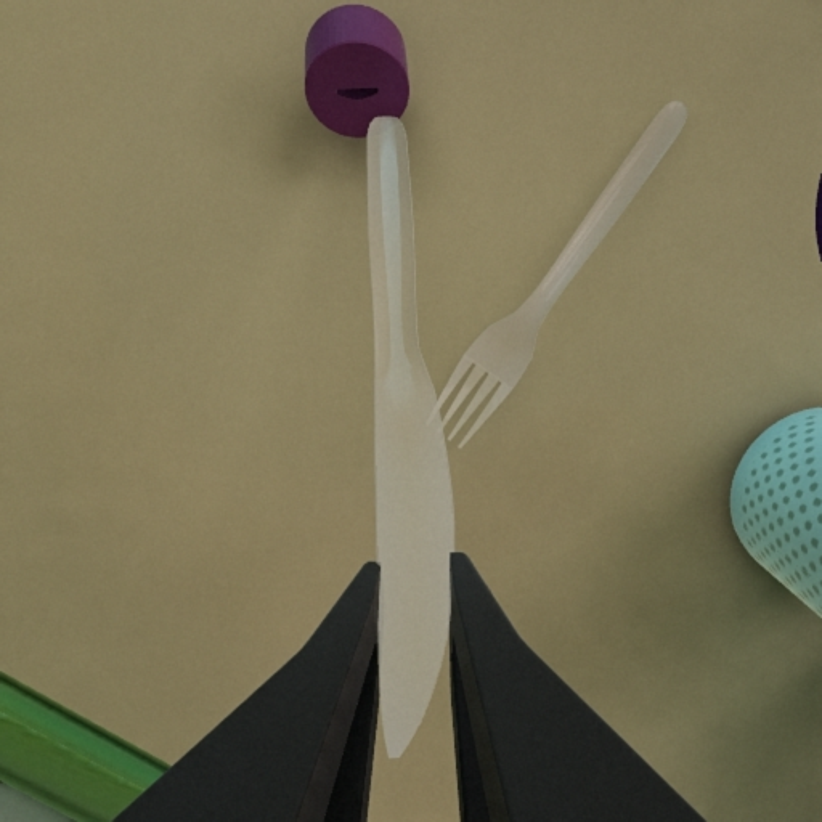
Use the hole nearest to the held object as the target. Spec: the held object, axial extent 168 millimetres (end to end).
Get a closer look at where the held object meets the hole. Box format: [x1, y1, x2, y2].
[320, 40, 490, 210]
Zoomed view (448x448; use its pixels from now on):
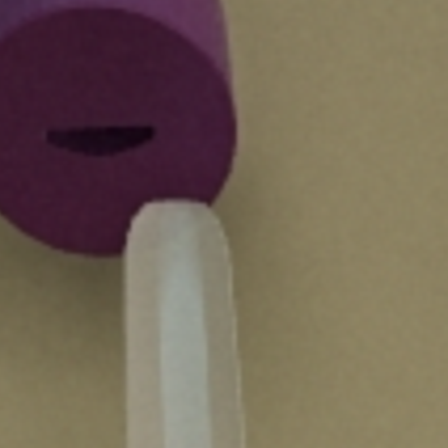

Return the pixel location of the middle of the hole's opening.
[100, 141]

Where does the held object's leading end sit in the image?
[173, 202]

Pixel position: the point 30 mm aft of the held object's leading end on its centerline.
[184, 379]

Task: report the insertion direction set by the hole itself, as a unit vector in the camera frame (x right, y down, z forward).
[-0.07, -0.91, 0.40]

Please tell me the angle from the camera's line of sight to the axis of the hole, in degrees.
36.5 degrees

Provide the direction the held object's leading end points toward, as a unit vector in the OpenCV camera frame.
[-0.06, -0.88, 0.47]

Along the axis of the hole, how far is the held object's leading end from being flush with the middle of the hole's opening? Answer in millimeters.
2.9 mm

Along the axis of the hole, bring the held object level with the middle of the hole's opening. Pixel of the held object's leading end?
[172, 185]

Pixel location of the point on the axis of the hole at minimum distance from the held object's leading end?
[101, 159]

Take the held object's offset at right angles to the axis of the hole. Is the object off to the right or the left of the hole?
It's off to the right.

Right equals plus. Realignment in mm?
-8.0 mm

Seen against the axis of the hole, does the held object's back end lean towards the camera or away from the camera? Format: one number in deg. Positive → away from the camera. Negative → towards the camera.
-4.3

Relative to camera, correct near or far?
Near

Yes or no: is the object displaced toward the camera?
No

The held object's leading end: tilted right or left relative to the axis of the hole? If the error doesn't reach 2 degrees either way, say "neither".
neither
